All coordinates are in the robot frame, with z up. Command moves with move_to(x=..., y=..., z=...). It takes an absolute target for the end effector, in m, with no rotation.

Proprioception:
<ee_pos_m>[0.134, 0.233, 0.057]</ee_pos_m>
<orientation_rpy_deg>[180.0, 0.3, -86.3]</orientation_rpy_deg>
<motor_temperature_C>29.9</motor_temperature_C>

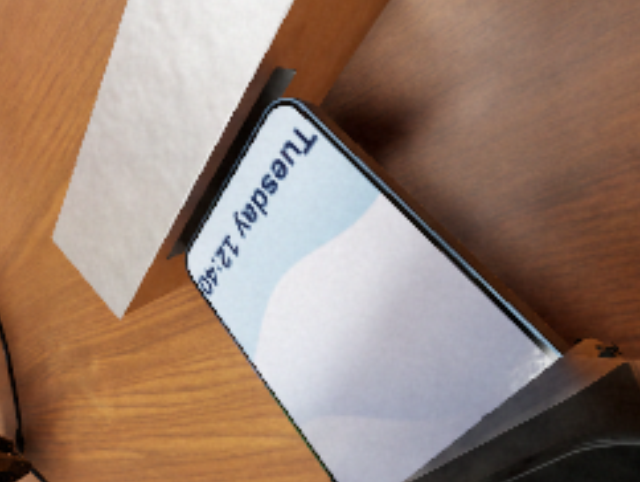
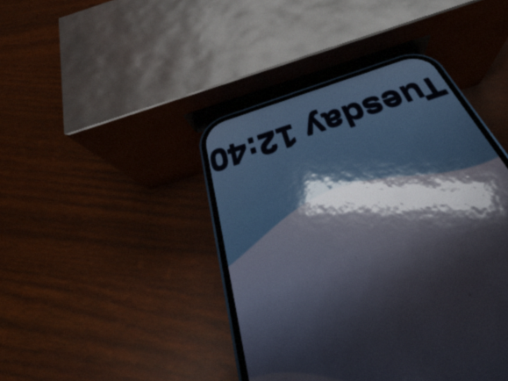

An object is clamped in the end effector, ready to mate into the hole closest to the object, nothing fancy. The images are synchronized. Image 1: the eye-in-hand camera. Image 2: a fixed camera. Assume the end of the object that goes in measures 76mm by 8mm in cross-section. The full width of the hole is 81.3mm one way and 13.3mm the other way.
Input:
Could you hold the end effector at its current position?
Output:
move_to(x=0.134, y=0.233, z=0.057)
